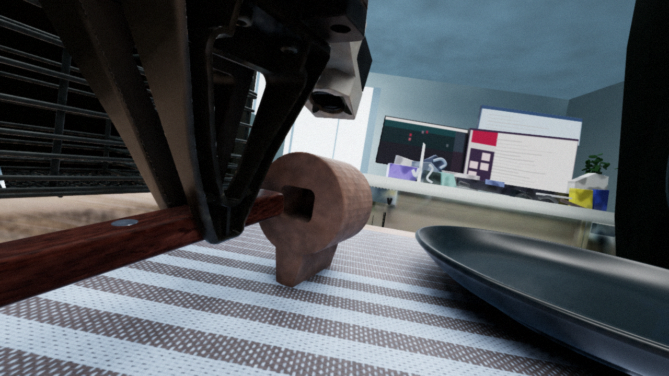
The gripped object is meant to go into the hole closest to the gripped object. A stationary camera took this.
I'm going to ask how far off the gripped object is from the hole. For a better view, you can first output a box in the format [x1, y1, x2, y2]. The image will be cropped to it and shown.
[160, 80, 350, 270]
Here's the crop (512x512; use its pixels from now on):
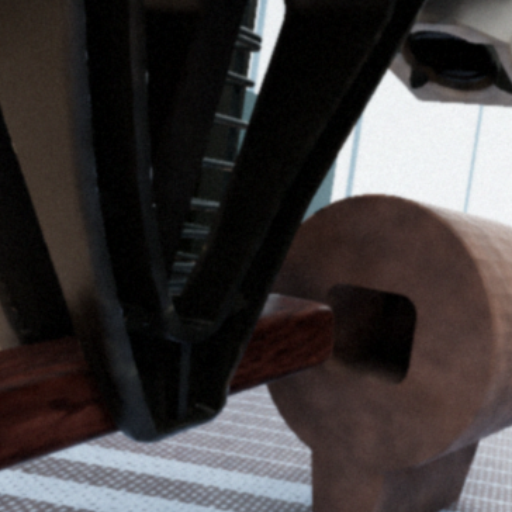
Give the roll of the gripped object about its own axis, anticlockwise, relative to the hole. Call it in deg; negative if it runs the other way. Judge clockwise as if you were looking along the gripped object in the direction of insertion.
1
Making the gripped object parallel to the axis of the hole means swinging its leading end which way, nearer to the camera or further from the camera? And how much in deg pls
Further, 2°
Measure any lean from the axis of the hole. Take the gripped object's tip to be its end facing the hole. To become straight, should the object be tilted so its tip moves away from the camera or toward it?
It should be tilted so its tip moves away from the camera.
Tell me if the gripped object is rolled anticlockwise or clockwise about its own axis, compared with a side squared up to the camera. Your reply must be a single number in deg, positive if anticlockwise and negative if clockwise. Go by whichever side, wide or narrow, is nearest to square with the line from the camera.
-22
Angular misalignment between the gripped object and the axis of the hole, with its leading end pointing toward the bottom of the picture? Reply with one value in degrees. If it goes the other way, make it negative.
-8
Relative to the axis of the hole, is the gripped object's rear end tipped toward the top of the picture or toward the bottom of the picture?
Down
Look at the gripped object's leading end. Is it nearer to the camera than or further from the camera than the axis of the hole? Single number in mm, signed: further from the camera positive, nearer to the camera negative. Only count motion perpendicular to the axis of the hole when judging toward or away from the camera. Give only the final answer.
5.8
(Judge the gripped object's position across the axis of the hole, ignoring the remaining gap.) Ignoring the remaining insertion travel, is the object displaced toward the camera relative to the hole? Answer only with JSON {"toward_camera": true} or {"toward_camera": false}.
{"toward_camera": false}
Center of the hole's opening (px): [365, 333]
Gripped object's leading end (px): [304, 326]
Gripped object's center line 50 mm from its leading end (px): [30, 401]
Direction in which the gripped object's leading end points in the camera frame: [0.43, -0.13, 0.89]
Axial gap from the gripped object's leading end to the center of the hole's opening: 10.5 mm
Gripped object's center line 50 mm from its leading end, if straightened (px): [31, 342]
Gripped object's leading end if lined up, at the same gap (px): [332, 336]
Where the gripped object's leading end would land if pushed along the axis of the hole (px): [338, 324]
